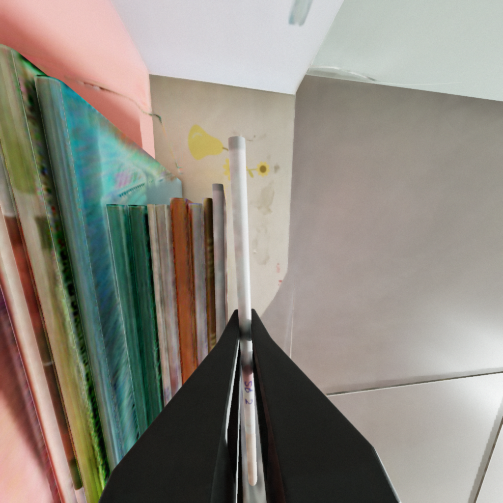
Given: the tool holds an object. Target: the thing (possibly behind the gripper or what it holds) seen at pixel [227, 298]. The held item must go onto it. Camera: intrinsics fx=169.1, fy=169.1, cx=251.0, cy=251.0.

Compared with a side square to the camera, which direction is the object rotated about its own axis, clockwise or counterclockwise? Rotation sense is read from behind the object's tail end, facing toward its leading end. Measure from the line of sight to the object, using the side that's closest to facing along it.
Counterclockwise
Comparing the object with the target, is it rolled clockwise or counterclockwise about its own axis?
Counterclockwise
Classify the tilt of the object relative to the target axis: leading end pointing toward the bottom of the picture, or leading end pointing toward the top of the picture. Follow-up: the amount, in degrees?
1° down
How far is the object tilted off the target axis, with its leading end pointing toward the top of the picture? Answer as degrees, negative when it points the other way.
-1
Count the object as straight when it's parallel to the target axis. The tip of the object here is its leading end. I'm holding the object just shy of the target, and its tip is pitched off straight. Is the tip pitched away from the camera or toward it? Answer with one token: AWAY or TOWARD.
AWAY
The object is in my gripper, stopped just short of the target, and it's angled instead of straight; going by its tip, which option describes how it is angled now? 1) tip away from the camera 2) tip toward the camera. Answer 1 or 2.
1
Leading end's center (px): [241, 292]
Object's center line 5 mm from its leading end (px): [246, 292]
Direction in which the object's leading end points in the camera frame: [-1.00, 0.05, -0.05]
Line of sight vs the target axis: 89°
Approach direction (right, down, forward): [-0.99, 0.01, -0.13]
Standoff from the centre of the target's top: 13.9 mm
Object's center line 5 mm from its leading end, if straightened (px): [246, 292]
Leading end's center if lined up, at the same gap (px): [239, 297]
